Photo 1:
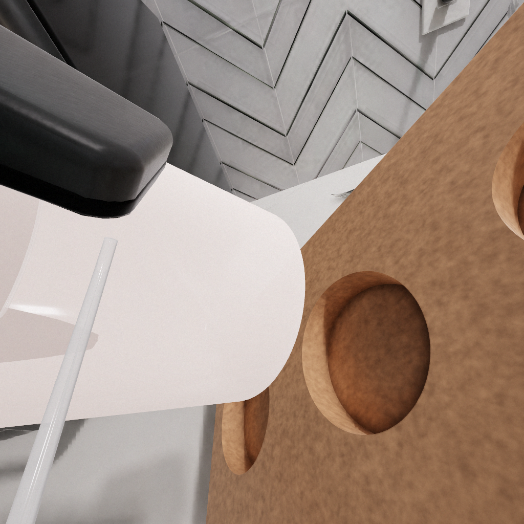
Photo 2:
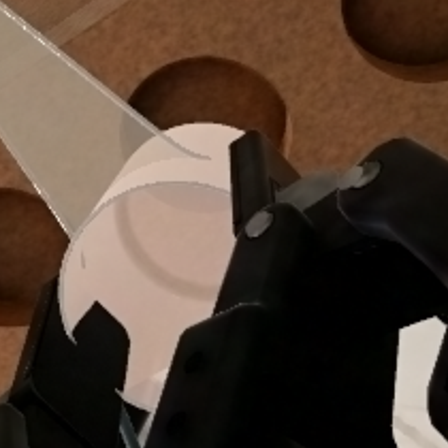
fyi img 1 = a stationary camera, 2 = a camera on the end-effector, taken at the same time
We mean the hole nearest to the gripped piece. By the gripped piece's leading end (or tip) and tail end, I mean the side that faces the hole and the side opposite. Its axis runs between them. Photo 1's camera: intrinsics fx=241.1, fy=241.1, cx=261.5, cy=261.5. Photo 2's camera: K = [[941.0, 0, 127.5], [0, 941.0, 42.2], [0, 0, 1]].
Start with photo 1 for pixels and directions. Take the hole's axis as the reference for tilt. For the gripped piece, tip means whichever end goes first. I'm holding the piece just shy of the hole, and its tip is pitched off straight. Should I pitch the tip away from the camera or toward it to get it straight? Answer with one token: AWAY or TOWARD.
TOWARD
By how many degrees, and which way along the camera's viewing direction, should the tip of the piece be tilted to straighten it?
7.6° toward the camera
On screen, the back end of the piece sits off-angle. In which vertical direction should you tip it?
Up
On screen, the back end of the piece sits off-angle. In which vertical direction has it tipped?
Down
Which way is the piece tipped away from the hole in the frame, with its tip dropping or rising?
rising
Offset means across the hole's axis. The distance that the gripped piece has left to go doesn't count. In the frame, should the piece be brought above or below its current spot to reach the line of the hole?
Below
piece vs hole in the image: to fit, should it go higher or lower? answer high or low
low
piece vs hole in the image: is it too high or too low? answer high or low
high
